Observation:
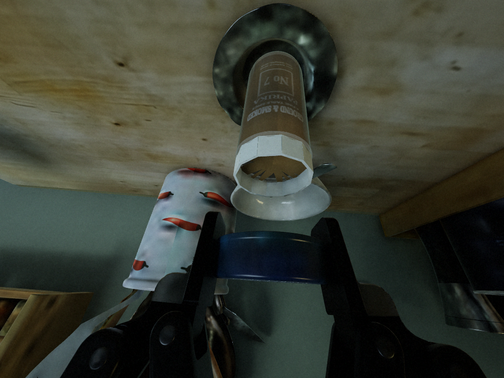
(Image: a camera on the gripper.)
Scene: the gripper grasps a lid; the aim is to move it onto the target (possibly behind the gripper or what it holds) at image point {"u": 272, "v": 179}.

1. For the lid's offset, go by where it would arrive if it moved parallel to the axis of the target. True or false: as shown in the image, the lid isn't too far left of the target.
False
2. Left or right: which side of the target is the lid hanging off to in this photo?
left
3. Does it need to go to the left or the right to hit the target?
right
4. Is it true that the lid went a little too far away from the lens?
Yes
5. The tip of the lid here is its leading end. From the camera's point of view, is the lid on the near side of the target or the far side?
The far side.
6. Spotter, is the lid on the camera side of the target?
No
